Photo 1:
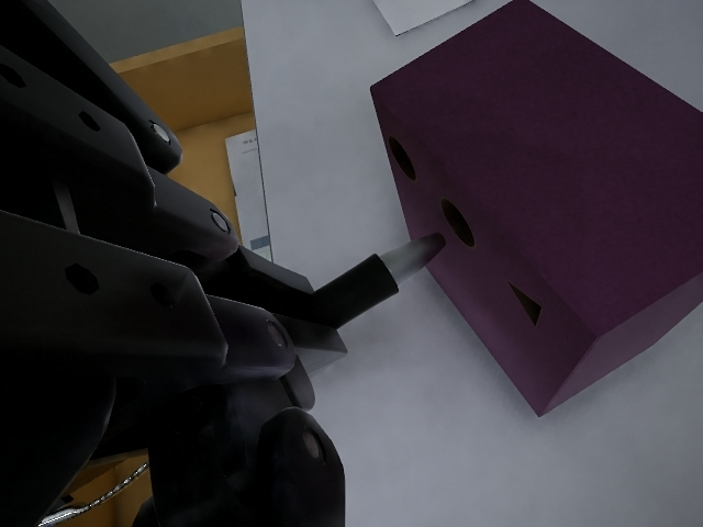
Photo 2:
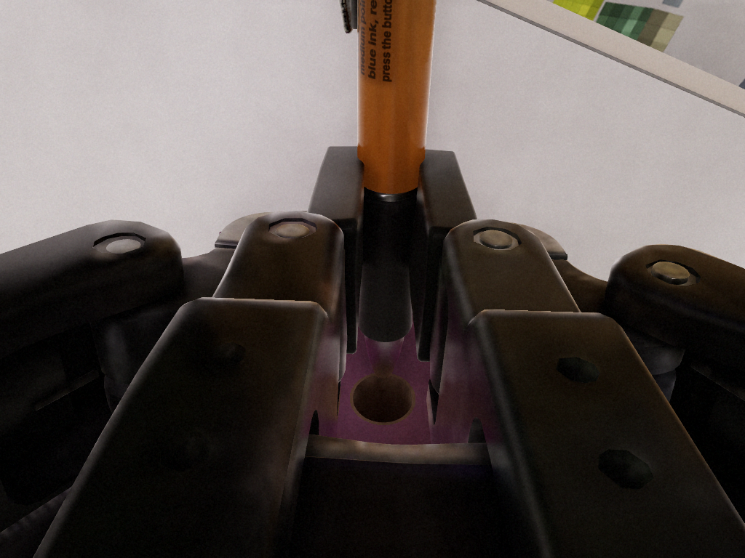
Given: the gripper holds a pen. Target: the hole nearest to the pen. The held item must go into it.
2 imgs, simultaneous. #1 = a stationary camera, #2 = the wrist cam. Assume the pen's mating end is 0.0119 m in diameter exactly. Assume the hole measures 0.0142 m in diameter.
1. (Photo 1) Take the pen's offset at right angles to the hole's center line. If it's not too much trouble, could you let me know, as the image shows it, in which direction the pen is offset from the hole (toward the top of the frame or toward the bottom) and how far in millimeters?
Toward the bottom of the frame, 1.3 mm

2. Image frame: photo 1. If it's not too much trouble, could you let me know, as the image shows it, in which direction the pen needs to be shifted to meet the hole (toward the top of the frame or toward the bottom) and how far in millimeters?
Toward the top of the frame, 1.3 mm

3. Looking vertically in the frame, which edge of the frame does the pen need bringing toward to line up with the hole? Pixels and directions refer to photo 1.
The top edge

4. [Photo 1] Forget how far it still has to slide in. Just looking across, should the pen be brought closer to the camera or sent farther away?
closer

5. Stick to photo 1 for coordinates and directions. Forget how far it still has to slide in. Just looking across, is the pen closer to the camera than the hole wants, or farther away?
farther away
